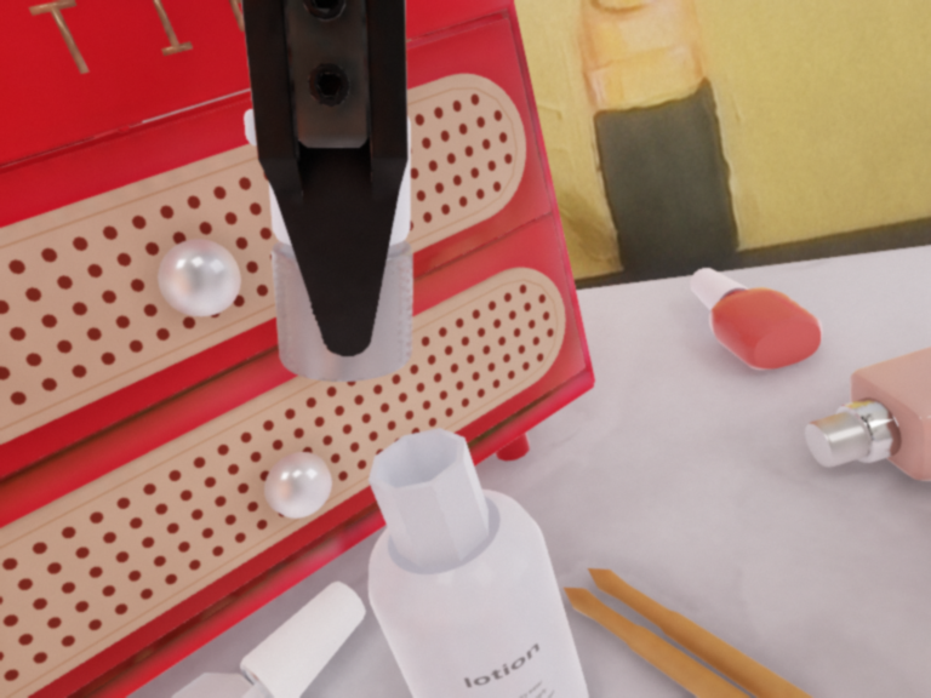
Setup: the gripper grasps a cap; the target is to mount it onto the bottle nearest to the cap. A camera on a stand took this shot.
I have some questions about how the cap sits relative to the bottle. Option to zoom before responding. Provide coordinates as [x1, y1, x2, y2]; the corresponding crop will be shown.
[260, 210, 540, 490]
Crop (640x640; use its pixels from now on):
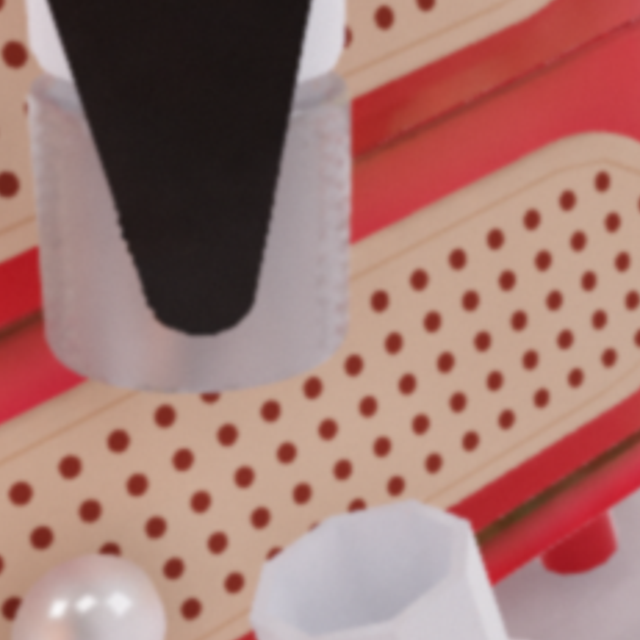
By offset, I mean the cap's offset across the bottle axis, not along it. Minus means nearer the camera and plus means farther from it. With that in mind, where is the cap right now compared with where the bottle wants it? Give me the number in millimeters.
+9 mm
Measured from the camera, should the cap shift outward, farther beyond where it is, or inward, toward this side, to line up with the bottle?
Inward
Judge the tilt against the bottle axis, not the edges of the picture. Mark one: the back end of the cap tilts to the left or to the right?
right
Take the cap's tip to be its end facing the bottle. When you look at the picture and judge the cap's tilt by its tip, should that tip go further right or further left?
The tip should go further right.
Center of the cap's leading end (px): (200, 336)
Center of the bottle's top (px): (360, 569)
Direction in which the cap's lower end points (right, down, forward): [-0.03, 0.93, 0.38]
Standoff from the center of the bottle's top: 21 mm
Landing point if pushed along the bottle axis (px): (281, 541)
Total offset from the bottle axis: 11 mm
